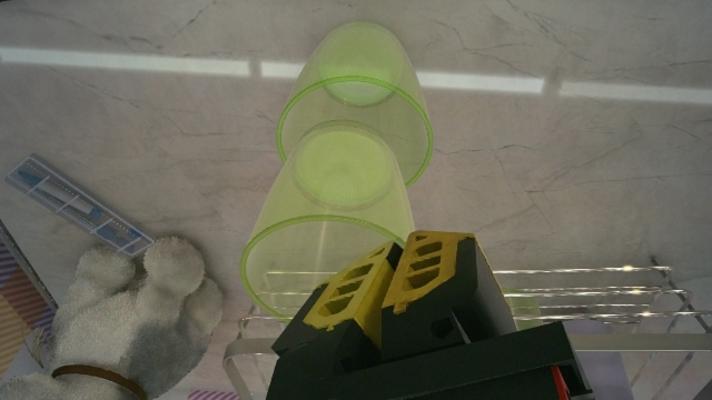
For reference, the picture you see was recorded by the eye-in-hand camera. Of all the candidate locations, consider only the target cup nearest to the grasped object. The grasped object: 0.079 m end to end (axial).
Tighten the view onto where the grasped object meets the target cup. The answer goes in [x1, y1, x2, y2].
[150, 10, 470, 330]
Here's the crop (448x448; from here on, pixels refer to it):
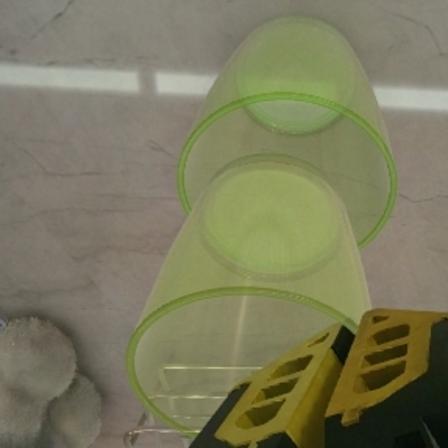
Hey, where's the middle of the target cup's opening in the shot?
[286, 192]
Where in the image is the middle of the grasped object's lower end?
[272, 212]
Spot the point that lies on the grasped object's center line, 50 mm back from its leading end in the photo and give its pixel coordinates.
[262, 308]
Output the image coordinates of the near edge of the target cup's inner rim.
[295, 100]
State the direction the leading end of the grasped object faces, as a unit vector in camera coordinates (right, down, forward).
[0.05, -0.67, 0.74]
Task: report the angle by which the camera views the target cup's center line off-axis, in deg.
38°
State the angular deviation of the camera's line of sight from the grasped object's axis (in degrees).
38°
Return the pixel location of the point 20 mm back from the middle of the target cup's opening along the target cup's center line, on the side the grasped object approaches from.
[283, 226]
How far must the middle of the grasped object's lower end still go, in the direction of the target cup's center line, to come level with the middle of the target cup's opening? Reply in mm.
8.7 mm
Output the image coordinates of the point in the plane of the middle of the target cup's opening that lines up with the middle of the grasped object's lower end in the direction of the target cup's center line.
[273, 197]
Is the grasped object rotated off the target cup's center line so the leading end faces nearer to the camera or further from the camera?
Further
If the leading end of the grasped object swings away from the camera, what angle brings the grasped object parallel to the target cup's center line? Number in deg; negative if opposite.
-2
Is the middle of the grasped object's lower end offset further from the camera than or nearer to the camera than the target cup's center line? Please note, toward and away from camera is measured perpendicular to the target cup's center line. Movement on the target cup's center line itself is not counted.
Further
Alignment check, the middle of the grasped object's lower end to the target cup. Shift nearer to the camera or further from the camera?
Nearer
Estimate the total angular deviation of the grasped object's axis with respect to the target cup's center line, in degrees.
2°
